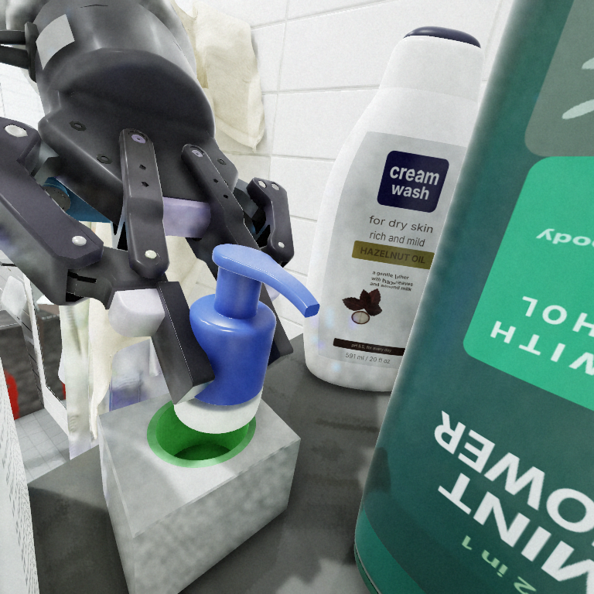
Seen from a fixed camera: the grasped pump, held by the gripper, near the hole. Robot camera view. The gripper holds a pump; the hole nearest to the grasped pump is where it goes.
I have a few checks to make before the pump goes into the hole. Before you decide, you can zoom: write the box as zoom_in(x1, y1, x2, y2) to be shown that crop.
zoom_in(40, 200, 360, 520)
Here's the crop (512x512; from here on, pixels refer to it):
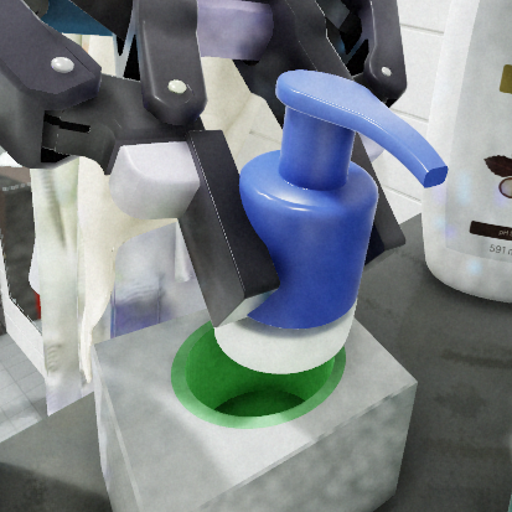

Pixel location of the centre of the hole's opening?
(263, 356)

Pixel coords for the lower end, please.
(284, 321)

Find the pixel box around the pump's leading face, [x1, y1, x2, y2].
[214, 279, 348, 374]

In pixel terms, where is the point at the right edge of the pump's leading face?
(349, 322)

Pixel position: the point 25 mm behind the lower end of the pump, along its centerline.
(298, 238)

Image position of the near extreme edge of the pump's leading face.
(281, 375)

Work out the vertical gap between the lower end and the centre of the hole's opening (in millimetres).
6.5

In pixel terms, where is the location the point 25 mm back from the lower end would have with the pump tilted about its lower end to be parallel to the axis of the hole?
(291, 234)

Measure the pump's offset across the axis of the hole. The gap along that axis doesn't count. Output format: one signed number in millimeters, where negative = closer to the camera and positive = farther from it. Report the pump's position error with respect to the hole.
4.8

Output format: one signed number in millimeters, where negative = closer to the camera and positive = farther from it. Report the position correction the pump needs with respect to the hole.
-4.8

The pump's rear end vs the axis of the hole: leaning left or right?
right

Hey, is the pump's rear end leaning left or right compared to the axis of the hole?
right

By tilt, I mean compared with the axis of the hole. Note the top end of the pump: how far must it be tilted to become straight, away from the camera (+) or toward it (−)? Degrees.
4°

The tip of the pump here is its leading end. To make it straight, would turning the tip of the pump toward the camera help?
Yes
